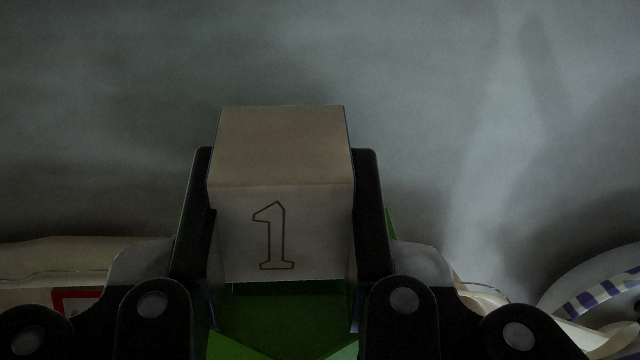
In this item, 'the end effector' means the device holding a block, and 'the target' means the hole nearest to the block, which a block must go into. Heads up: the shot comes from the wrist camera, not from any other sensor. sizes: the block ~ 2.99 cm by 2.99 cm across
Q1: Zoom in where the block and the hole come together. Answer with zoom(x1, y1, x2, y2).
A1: zoom(100, 40, 420, 360)
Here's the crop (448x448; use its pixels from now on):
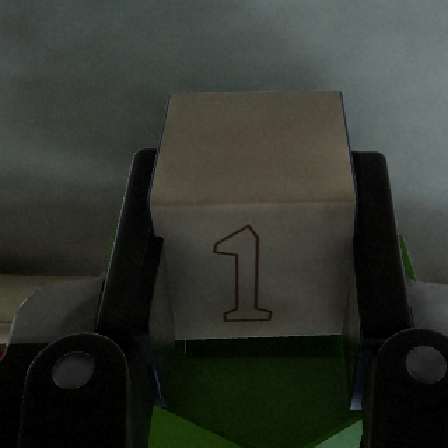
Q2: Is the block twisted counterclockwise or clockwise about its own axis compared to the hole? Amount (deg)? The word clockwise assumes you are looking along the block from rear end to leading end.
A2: clockwise, 3°
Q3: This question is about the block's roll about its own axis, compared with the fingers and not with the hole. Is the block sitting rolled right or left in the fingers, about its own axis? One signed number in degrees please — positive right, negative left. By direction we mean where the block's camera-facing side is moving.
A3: 0
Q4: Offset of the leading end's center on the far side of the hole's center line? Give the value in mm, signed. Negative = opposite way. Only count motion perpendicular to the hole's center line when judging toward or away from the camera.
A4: -5
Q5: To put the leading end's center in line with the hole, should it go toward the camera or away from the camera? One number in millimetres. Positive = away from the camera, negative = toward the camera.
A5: 5
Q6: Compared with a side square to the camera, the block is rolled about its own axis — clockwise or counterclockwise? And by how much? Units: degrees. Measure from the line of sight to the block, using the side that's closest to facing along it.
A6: clockwise, 3°
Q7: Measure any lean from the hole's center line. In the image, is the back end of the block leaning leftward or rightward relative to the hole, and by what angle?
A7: Leftward, 7°
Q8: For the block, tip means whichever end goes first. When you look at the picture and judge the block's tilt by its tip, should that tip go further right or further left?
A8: The tip should go further left.
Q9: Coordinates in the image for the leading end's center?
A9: (261, 275)
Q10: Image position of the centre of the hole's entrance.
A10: (268, 293)
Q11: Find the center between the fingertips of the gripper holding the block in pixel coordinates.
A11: (260, 186)
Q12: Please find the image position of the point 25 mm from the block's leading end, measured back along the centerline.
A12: (255, 164)
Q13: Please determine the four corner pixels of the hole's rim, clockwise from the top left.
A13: (189, 238), (335, 241), (358, 357), (184, 358)
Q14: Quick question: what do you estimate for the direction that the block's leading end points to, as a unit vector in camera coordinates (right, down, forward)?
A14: [0.00, 0.78, 0.63]
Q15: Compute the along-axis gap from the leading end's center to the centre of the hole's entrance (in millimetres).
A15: 10 mm
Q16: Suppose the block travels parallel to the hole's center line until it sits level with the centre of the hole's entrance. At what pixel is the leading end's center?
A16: (257, 310)
